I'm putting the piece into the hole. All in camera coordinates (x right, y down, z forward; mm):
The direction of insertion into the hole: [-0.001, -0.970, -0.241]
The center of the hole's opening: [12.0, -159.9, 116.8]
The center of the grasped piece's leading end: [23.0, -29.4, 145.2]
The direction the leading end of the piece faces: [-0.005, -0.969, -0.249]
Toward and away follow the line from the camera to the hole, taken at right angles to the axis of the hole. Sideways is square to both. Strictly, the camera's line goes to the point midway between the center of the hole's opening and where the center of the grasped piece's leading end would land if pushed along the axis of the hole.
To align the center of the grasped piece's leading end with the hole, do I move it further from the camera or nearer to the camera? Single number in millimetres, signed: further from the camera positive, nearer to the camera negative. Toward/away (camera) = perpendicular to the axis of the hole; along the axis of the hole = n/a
3
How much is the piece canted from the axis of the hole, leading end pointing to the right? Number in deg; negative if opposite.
0
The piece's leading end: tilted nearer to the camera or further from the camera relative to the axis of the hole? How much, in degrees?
0 deg
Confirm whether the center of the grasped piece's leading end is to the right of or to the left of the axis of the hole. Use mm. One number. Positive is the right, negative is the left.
11
